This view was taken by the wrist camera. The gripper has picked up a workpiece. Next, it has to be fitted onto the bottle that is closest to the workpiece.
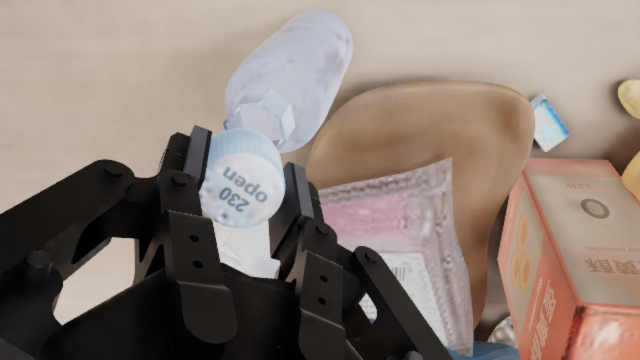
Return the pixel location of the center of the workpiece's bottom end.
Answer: (239, 166)

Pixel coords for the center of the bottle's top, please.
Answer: (254, 132)

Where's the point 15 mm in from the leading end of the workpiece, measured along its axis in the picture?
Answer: (240, 183)

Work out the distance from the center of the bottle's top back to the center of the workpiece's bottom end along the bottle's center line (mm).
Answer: 21

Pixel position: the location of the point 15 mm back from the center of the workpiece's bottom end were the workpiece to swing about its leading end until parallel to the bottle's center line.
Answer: (227, 184)

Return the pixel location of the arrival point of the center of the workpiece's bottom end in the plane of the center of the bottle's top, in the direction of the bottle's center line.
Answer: (253, 145)

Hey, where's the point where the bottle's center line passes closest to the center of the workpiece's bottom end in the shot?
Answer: (239, 152)

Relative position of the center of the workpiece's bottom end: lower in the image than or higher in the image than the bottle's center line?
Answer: lower

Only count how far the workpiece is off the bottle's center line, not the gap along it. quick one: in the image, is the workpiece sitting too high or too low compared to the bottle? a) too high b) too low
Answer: b

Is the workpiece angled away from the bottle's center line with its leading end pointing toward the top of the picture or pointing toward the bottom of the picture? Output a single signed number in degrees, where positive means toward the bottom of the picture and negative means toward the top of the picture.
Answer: 1

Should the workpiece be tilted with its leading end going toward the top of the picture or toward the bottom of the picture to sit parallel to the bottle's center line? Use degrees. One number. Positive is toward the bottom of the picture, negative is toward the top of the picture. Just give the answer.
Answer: -1

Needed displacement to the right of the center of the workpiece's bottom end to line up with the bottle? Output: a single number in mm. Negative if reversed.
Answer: 1

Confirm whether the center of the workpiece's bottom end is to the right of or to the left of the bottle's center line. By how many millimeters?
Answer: 1 mm left

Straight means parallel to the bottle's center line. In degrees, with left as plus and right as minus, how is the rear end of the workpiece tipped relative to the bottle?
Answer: -20°
